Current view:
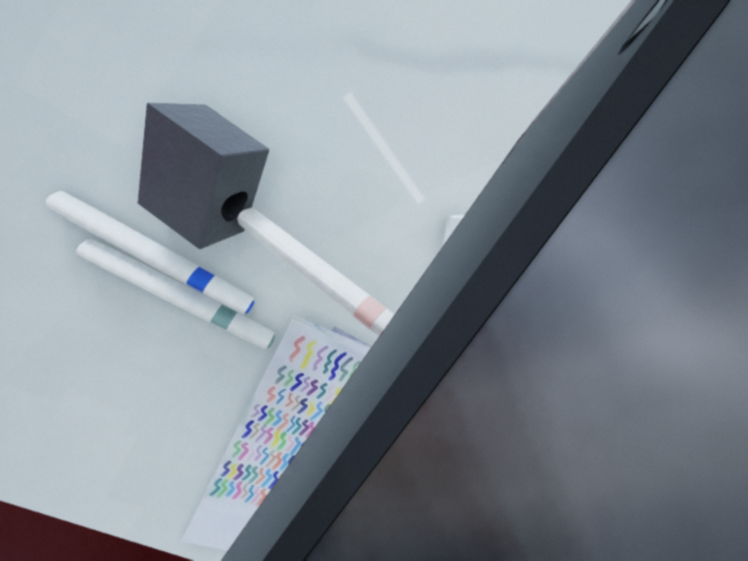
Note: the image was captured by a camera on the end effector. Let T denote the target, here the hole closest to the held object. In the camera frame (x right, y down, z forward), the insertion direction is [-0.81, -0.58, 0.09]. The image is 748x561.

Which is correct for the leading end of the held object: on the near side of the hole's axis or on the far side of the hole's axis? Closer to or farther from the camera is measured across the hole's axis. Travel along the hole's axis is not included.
Far side
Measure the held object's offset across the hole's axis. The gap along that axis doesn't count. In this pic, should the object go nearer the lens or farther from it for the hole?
Nearer
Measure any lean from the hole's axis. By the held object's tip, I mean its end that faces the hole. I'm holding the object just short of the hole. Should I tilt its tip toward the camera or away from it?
Toward the camera.
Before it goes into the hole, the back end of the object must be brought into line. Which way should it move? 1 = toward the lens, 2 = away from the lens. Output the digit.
2
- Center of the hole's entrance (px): [234, 206]
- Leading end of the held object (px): [244, 216]
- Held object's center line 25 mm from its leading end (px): [276, 241]
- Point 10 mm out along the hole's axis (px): [249, 216]
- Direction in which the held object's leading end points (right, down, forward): [-0.78, -0.59, 0.20]
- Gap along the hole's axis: 1.2 mm
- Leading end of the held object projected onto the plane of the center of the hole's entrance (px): [243, 214]
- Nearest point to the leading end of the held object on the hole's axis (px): [236, 207]
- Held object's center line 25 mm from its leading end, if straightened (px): [279, 241]
